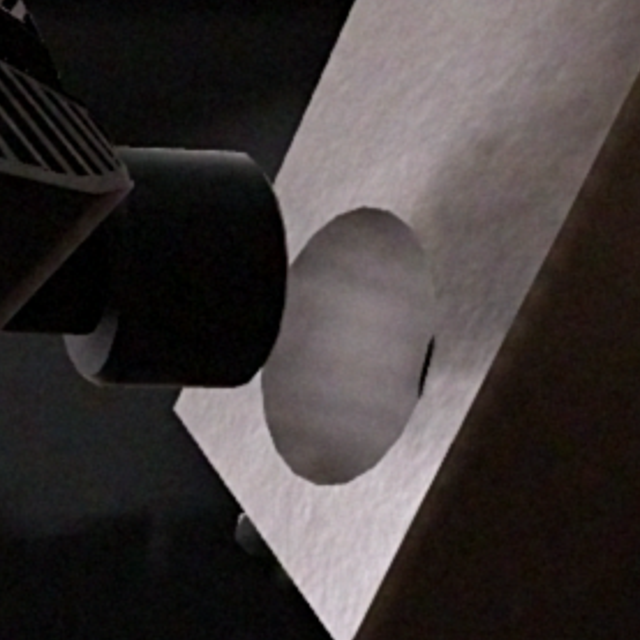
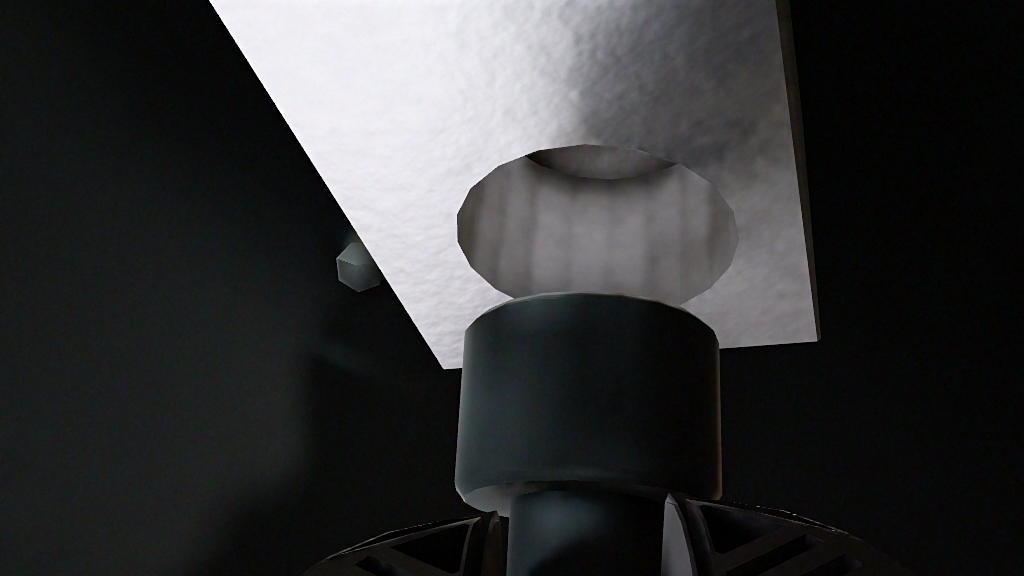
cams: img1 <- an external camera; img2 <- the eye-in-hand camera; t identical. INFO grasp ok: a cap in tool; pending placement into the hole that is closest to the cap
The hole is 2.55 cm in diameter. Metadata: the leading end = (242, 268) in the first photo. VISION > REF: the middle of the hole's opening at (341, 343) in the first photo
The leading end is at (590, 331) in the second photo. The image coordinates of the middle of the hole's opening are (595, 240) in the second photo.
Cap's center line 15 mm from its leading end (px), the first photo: (76, 264)
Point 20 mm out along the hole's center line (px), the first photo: (147, 293)
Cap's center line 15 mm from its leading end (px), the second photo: (586, 518)
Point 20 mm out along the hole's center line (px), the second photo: (583, 435)
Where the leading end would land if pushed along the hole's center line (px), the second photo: (598, 205)
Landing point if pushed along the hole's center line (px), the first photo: (370, 303)
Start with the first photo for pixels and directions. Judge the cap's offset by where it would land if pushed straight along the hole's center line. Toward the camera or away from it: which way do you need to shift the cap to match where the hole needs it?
Away
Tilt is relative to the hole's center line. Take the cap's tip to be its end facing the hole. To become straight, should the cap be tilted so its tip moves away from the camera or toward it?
It should be tilted so its tip moves away from the camera.
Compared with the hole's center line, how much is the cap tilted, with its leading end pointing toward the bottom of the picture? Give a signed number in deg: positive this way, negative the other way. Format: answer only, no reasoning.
-13
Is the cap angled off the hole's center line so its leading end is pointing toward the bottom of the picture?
No
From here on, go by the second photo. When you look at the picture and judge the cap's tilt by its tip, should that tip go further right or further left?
The tip should go further right.
